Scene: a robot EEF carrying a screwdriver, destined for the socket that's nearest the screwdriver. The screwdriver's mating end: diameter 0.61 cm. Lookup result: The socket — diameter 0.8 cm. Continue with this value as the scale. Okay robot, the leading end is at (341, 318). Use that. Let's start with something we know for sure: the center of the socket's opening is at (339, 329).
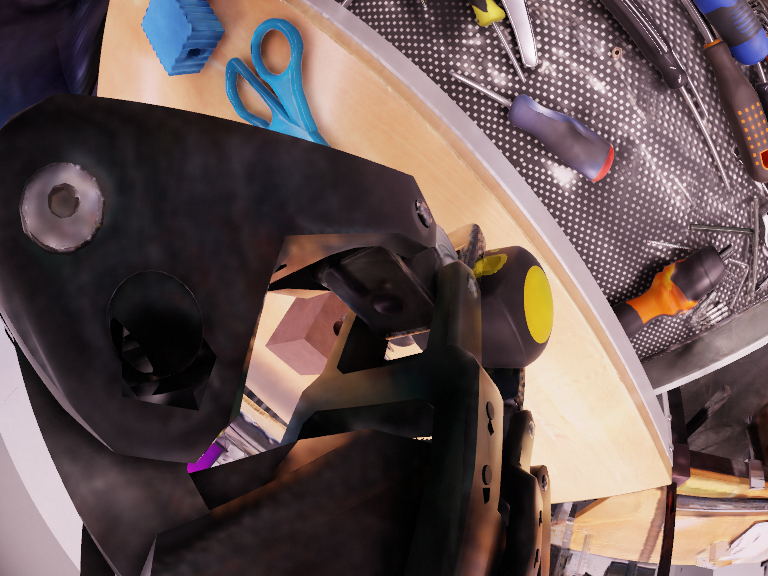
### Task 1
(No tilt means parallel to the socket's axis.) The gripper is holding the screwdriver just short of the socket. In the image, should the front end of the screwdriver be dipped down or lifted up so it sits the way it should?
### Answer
down
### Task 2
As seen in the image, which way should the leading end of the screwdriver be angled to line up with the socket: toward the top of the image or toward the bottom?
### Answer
bottom
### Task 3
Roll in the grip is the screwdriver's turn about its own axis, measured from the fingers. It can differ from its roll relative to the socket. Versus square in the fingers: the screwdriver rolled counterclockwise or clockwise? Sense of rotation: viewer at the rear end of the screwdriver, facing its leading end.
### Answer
counterclockwise
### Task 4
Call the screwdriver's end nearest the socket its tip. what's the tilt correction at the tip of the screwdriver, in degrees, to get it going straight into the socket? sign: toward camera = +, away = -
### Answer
+8°
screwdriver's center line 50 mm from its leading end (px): (419, 313)
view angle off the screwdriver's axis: 34°
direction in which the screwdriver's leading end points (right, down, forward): [-0.65, 0.10, 0.75]
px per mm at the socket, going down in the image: 2.1
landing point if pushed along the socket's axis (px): (338, 319)
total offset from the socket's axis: 4.6 mm
